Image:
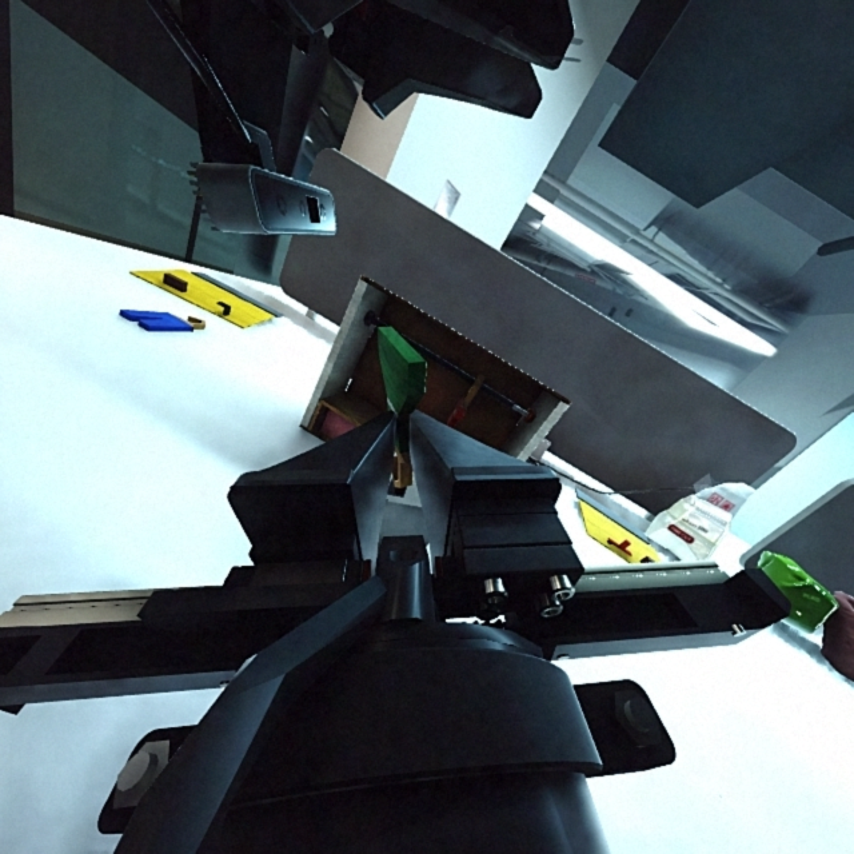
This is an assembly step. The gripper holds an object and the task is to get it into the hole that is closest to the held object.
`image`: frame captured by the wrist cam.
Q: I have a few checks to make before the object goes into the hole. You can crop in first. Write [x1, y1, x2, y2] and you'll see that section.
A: [280, 390, 490, 600]
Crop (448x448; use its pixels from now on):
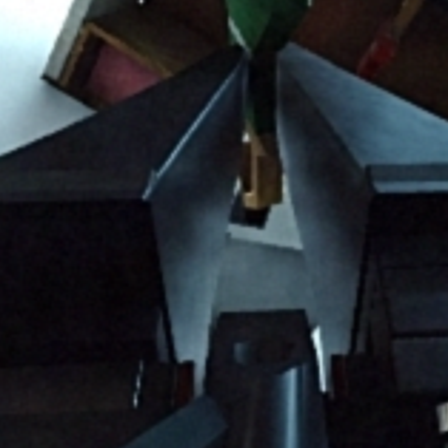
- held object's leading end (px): (257, 204)
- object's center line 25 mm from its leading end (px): (256, 135)
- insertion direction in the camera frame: [-0.04, 0.82, 0.57]
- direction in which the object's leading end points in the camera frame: [-0.05, 0.81, 0.58]
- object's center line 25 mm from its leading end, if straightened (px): (256, 134)
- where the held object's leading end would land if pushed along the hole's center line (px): (257, 218)

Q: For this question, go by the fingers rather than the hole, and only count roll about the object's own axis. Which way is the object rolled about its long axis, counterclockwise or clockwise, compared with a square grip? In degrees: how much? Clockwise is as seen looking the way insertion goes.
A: counterclockwise, 18.0°

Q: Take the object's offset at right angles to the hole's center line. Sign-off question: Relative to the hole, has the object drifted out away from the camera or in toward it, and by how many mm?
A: In toward the camera, 11.2 mm

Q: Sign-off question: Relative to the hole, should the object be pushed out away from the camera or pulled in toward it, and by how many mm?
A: Out away from the camera, 11.2 mm

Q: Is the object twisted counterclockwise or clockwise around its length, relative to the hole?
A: counterclockwise

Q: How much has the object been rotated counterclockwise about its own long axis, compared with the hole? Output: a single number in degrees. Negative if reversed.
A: 33.0
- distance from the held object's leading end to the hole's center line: 11.3 mm
